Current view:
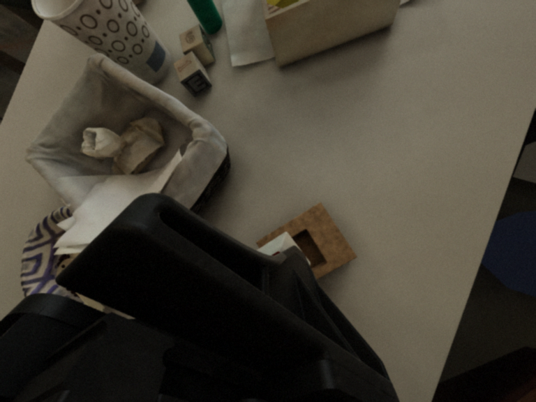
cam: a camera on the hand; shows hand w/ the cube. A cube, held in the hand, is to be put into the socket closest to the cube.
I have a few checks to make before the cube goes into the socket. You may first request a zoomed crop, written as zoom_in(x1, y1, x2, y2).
zoom_in(210, 180, 350, 320)
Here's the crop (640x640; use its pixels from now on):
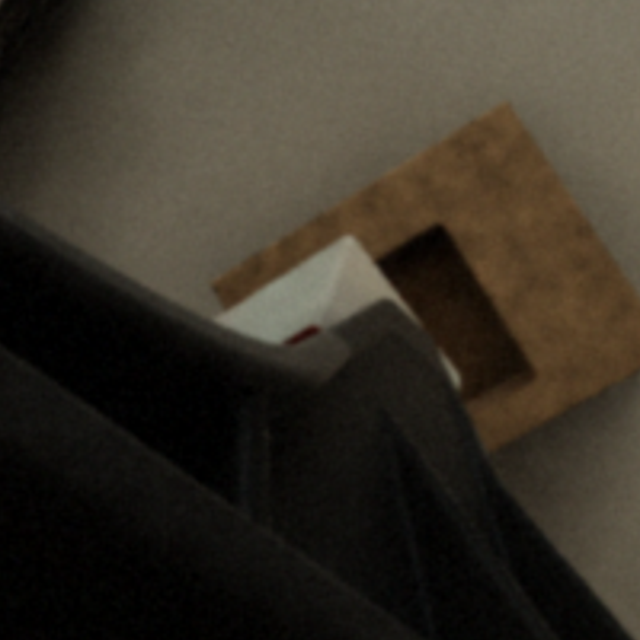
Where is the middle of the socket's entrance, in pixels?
(412, 341)
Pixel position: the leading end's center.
(332, 350)
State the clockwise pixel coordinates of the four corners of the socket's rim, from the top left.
(294, 308), (440, 220), (539, 377), (384, 465)
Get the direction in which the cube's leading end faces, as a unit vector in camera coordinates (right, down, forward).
[0.23, -0.23, 0.94]
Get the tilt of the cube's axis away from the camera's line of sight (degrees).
30
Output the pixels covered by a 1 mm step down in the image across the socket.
5.2
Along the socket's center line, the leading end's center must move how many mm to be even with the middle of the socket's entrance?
Hard to tell from nearly end-on: about 33 to 53 mm. A side view would help.
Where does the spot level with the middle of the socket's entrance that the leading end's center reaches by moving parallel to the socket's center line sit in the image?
(367, 323)
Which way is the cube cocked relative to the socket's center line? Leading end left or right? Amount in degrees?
Can't tell exactly from this view: probably between 26 deg left and 4 deg right. A closer look or another angle would help.
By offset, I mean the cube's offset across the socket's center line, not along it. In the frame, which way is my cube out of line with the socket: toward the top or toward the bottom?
top
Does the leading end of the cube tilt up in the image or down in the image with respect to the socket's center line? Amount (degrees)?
Unclear from this view: probably between 35 deg up and 5 deg up. A closer look or another angle would help.
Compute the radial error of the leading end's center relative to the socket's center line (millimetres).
10
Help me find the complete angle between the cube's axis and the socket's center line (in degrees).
20
